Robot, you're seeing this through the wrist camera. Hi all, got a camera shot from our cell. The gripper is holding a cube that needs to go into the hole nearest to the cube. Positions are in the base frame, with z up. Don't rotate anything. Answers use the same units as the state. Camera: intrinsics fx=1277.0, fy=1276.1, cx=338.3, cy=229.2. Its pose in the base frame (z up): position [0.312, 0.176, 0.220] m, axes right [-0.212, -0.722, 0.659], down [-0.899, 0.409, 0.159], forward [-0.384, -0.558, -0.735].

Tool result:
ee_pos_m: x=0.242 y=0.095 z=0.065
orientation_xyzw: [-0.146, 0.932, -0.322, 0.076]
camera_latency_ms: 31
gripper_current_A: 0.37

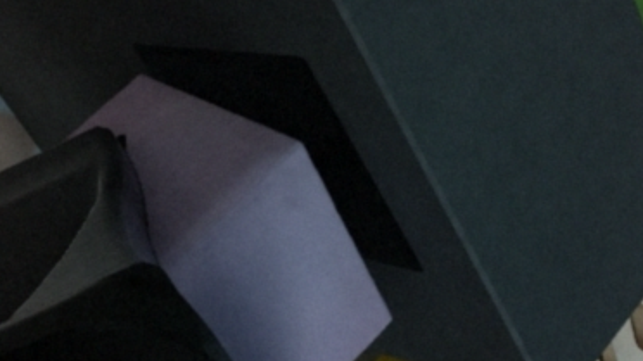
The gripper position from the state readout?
x=0.242 y=0.095 z=0.065
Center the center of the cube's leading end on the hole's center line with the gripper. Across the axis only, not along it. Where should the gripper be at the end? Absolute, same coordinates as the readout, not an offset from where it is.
x=0.247 y=0.097 z=0.068
